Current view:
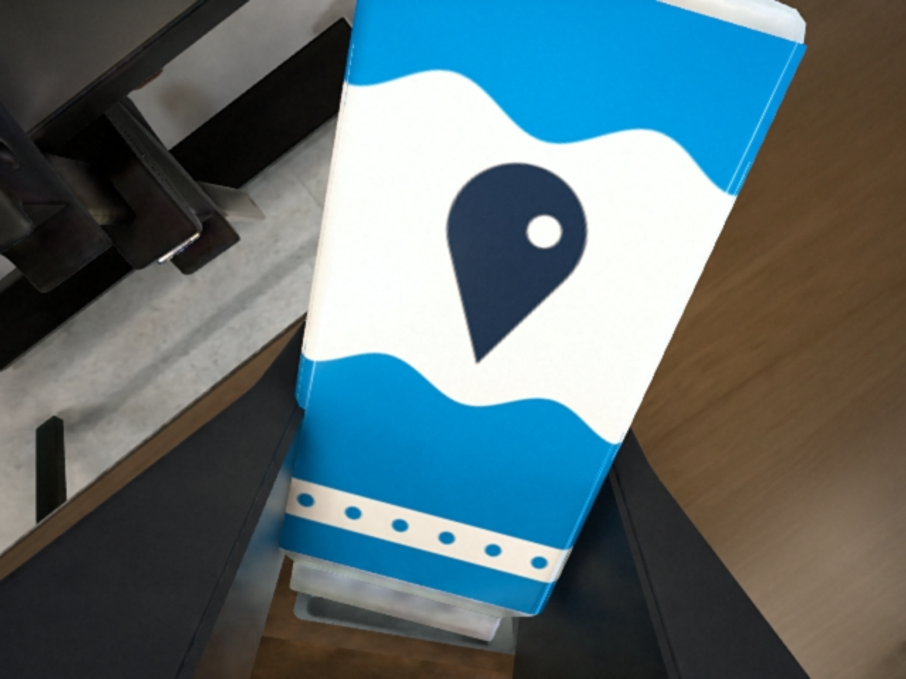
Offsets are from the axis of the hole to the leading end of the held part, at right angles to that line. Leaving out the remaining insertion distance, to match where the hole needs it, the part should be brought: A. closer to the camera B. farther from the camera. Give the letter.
B
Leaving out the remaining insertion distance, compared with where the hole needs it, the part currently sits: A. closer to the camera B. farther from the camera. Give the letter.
A
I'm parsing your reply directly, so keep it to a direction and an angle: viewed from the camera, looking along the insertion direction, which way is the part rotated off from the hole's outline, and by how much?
clockwise 7°
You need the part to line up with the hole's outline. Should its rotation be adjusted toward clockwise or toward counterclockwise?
It should be adjusted toward counterclockwise.
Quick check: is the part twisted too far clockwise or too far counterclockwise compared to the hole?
clockwise
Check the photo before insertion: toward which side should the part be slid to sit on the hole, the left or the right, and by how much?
The right, 3 mm
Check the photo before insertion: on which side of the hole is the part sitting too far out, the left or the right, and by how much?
The left, 3 mm
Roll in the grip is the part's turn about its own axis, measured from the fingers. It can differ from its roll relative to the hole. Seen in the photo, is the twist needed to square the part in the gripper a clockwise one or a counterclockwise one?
It's a counterclockwise twist.
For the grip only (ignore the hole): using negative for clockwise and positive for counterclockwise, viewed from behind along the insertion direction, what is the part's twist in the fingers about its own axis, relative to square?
-6°
